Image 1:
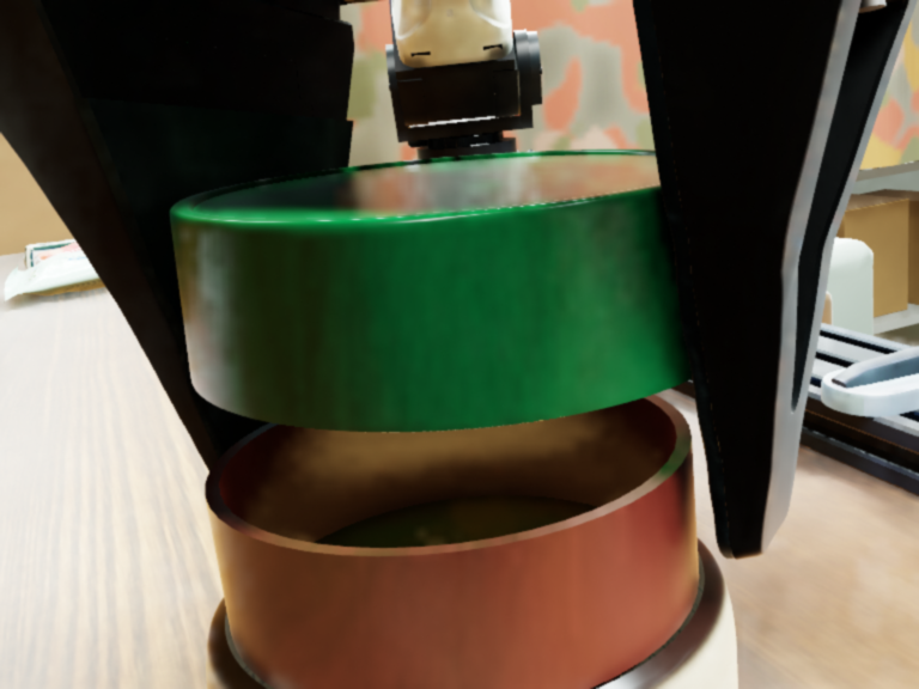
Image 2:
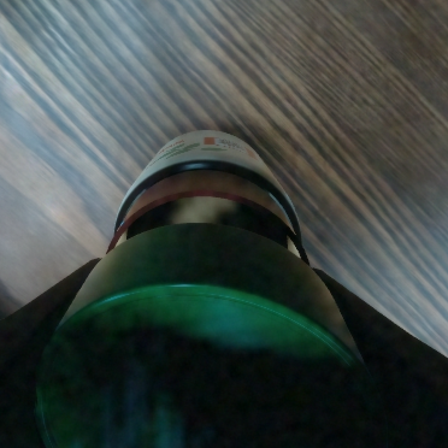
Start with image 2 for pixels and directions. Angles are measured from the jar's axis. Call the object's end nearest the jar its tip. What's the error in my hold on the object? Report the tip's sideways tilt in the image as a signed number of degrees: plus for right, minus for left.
2°

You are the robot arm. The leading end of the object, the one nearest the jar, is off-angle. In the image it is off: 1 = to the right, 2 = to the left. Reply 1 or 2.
1

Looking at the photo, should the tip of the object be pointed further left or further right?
It should be pointed further left.

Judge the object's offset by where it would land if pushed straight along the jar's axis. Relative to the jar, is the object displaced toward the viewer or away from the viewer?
Away from the viewer
